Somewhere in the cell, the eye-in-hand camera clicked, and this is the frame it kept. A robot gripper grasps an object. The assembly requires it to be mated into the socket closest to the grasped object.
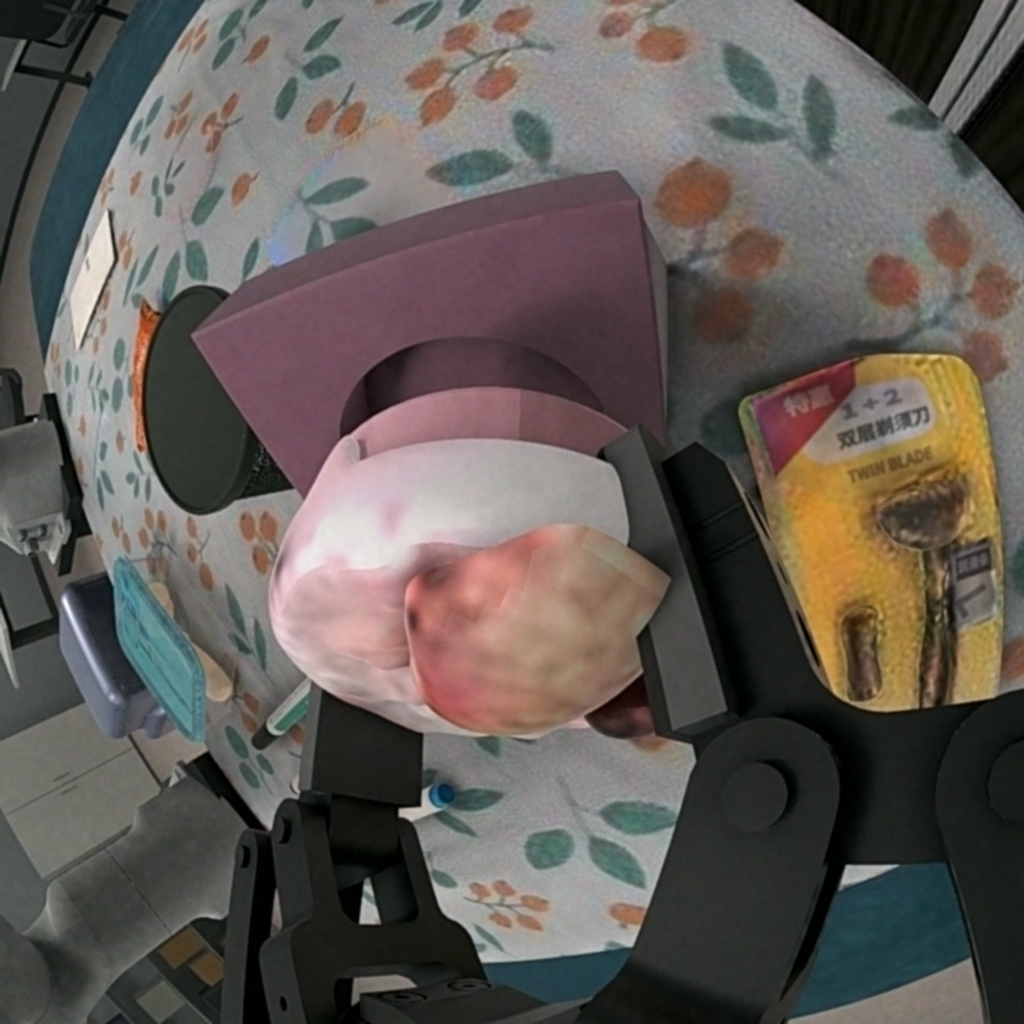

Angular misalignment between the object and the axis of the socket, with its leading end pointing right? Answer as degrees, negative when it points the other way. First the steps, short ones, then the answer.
Leading end at (496, 525)
30 mm back along its center line: (486, 688)
If it were straight, that would be at (483, 686)
The difference has a component of 3.4 px right
At about 6.96 px/mm, that's 3.4 / 6.96 = 0.5 mm
Its rear end leans asin(0.5 / 30) = 1° that way, so its leading end points left
Final answer: -1
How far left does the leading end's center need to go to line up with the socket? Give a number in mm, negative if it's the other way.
+5.9
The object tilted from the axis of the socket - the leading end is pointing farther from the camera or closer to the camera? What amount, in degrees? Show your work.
Leading end at (496, 525)
30 mm back along its center line: (486, 688)
If it were straight, that would be at (483, 686)
The difference has a component of 1.4 px farther from the camera
At about 2.5 px/mm, that's 1.4 / 2.5 = 0.6 mm
Its rear end leans asin(0.6 / 30) = 1° that way, so its leading end points closer to the camera
Final answer: 1 degree closer
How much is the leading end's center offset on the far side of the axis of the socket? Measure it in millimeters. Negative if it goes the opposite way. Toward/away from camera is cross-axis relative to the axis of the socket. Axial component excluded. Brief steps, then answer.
Leading end at (496, 525), socket at (474, 459)
Gap along the axis ≈ 34.8 mm
Pushed straight in, it lands at (506, 406)
Its miss has a component of 55.3 px closer to the camera
Scale that way ≈ 3.23 px/mm
Offset = 55.3 / 3.23 = 17.1 mm
Final answer: -17.1
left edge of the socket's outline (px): (340, 445)
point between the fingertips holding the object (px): (488, 572)
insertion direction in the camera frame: [0.04, -0.75, 0.66]
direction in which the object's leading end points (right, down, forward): [0.03, -0.76, 0.65]
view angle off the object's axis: 51 degrees
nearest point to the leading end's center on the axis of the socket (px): (459, 576)
